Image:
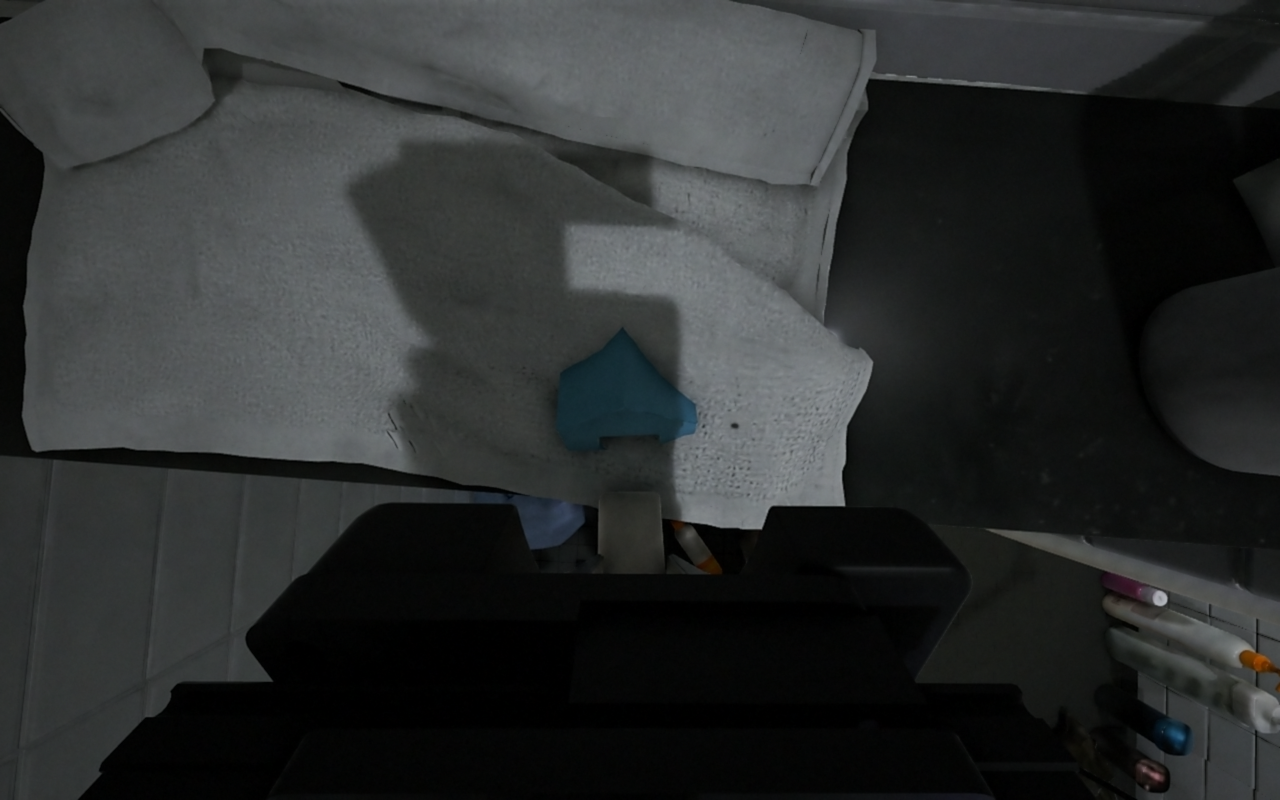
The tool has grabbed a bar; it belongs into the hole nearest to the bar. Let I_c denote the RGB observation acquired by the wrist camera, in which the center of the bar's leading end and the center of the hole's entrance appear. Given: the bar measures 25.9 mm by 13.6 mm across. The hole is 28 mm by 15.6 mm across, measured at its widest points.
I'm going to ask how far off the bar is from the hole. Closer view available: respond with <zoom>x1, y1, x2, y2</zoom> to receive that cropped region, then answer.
<zoom>510, 370, 700, 560</zoom>
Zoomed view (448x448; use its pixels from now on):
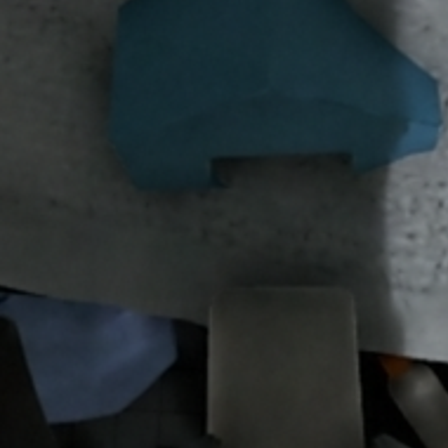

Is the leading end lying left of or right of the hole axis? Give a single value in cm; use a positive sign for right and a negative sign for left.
0.0

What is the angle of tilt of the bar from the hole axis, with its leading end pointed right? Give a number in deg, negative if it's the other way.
-1

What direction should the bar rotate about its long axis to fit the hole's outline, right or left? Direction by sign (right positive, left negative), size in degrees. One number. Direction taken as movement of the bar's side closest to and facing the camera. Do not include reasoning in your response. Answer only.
-9

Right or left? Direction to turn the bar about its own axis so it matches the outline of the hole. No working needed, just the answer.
Left

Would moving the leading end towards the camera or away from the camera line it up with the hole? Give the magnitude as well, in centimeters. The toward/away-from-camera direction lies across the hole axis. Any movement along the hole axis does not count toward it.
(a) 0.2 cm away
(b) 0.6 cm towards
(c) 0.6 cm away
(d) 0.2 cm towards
b

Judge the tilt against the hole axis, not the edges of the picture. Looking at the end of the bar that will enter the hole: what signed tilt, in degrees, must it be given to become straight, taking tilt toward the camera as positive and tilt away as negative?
2°
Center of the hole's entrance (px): (280, 170)
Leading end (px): (280, 293)
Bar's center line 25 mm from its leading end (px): (286, 438)
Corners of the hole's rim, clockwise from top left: (201, 157), (354, 151), (353, 182), (211, 188)
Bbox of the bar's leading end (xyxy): [211, 281, 351, 304]
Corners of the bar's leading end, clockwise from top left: (214, 284), (351, 281), (340, 302), (211, 304)
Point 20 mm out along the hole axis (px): (282, 274)
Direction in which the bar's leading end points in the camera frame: [-0.06, -0.86, 0.50]
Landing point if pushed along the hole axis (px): (277, 182)
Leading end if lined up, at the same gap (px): (282, 284)
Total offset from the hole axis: 0.6 cm
